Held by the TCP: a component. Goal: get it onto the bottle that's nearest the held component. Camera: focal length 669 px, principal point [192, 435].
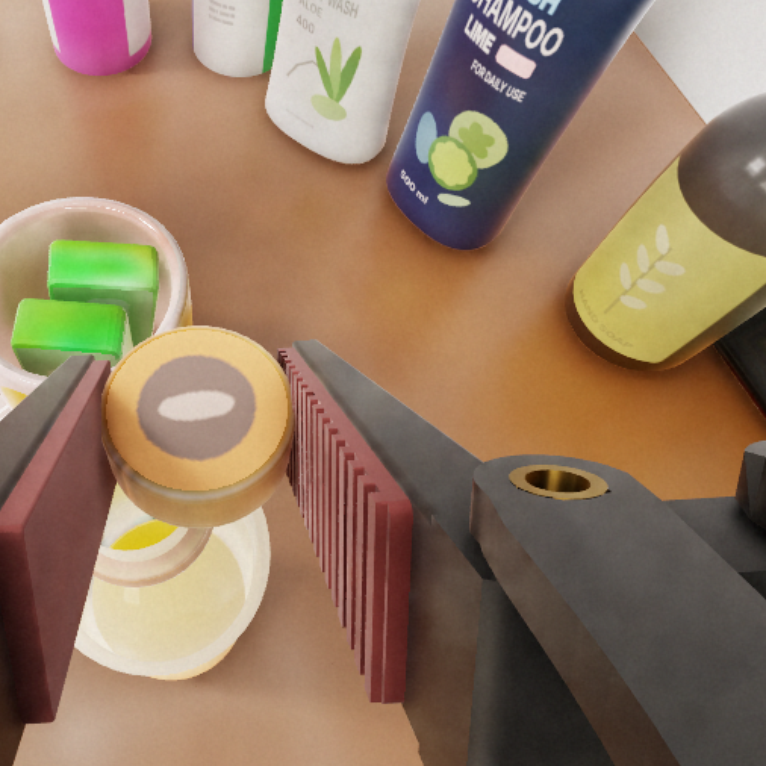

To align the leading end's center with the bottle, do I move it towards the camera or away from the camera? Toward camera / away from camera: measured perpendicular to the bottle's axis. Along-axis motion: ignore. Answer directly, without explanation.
towards
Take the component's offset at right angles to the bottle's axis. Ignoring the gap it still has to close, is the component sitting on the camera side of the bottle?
No
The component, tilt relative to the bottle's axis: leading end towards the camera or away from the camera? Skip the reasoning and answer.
towards
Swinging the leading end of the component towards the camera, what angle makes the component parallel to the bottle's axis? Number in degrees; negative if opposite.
-5
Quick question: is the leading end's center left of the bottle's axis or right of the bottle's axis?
right
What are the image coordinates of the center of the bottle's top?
[134, 500]
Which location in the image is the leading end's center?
[199, 441]
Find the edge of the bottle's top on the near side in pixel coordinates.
[147, 578]
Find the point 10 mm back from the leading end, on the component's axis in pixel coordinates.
[197, 416]
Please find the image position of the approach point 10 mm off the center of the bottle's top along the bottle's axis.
[129, 487]
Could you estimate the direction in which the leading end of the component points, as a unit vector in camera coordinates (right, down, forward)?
[0.04, 0.43, 0.90]
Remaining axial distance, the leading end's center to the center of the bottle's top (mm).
26 mm
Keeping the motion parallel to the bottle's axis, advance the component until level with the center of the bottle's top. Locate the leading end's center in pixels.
[200, 483]
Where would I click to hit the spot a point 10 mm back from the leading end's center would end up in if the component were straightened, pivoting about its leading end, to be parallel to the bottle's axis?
[198, 420]
